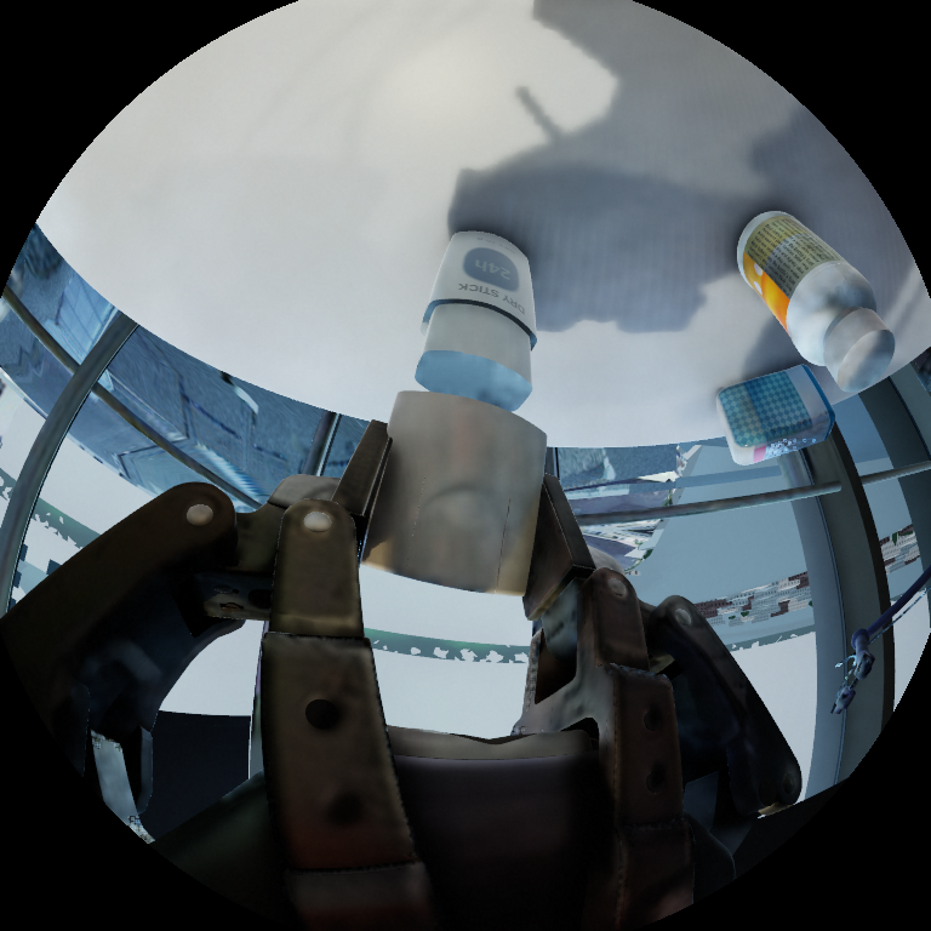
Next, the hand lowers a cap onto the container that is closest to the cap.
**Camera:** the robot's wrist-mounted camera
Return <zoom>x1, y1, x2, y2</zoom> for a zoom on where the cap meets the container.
<zoom>290, 210, 710, 630</zoom>
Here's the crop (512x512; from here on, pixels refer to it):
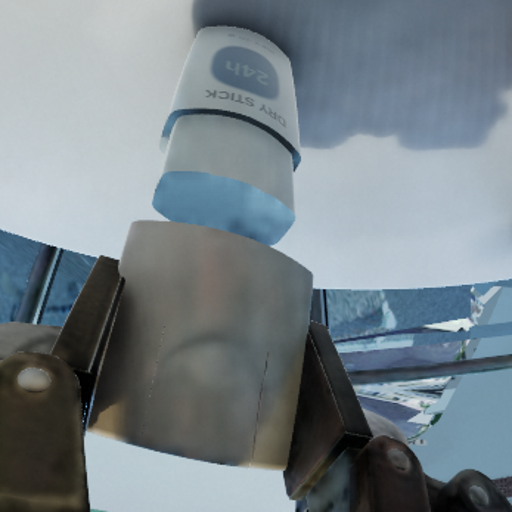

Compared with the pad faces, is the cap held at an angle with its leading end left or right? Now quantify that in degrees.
Left, 1.0°

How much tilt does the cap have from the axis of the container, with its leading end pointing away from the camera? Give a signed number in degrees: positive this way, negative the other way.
-11.3

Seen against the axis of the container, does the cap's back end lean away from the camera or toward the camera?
Away

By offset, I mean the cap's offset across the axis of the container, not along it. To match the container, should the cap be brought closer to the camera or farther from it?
Farther

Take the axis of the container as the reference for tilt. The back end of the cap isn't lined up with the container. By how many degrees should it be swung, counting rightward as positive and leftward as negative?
+4.6°

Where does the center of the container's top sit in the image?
(223, 211)

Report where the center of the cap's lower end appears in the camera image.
(218, 260)

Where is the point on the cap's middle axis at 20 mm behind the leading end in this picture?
(201, 341)

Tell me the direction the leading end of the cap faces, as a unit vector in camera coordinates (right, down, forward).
[0.18, -0.93, 0.32]

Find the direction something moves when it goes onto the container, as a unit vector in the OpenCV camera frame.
[0.09, -0.86, 0.50]

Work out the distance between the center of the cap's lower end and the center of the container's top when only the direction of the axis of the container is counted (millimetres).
20.9 mm

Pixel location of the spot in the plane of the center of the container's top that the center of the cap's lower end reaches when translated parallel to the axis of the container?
(225, 199)
